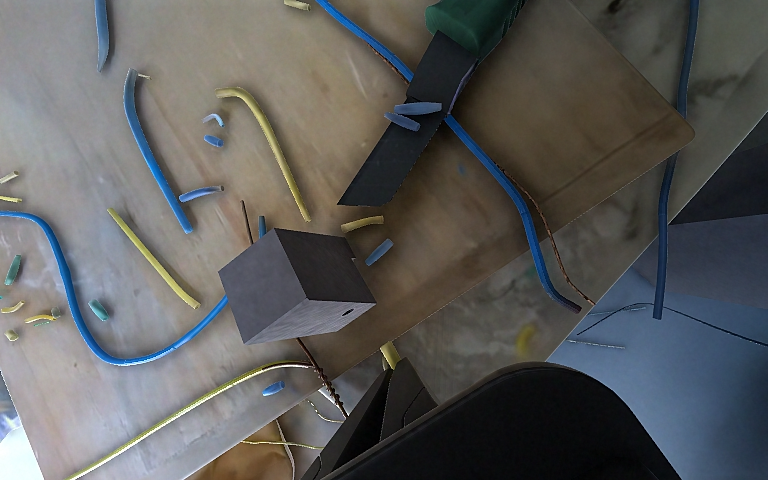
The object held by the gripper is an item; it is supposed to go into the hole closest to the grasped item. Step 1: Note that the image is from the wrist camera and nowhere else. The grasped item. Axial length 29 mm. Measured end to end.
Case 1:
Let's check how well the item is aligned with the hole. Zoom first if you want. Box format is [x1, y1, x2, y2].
[290, 270, 420, 400]
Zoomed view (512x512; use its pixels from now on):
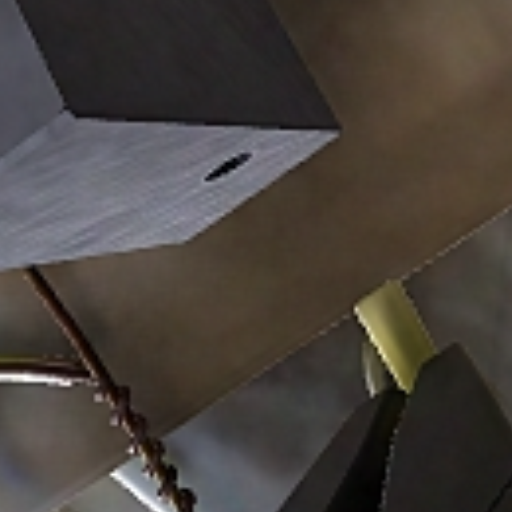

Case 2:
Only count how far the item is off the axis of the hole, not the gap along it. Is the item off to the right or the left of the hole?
It's off to the right.

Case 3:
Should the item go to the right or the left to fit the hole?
It should go to the left.

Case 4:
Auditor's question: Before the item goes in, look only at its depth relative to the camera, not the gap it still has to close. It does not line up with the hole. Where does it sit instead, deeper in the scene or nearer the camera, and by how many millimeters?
Nearer the camera, 3.3 mm

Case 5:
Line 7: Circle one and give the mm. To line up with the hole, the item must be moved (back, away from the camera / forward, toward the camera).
Back, away from the camera, 3.3 mm

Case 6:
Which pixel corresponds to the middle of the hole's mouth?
(230, 166)

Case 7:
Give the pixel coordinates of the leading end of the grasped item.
(375, 292)

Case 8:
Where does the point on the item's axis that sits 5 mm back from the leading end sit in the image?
(404, 344)

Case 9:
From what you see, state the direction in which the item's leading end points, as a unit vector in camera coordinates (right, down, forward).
[-0.51, -0.77, 0.38]

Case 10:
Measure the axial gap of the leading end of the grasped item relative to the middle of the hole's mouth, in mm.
17.0 mm

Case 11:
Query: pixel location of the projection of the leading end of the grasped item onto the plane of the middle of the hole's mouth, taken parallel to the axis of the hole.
(282, 126)

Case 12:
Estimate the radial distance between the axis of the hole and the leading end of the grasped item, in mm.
6.9 mm
